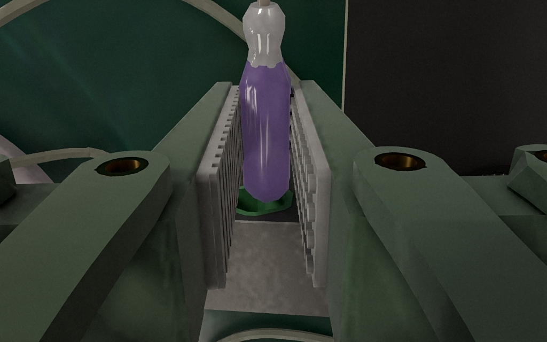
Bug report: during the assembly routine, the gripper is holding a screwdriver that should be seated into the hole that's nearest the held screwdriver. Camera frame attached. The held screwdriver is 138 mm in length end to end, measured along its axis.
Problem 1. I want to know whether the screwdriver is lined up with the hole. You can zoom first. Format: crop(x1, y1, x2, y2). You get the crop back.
crop(150, 0, 420, 270)
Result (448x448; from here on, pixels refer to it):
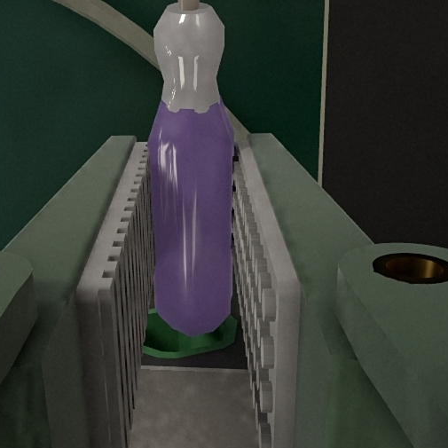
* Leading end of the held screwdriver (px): (194, 319)
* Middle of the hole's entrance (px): (177, 328)
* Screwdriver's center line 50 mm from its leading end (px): (190, 85)
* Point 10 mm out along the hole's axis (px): (175, 284)
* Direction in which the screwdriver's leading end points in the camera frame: [0.00, 0.79, 0.61]
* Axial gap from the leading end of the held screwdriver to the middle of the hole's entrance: 2.4 mm
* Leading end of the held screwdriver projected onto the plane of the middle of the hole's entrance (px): (194, 330)
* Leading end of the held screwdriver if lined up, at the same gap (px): (176, 318)
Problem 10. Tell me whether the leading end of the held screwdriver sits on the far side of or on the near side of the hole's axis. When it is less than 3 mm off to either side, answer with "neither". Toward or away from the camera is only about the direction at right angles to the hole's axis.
neither
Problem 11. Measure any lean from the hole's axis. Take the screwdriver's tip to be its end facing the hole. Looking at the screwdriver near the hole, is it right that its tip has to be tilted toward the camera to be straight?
Yes
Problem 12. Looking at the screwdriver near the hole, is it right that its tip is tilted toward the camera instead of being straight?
No
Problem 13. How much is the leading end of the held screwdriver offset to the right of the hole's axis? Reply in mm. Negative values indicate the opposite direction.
3.7
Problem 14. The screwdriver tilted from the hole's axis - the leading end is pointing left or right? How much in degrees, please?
0°
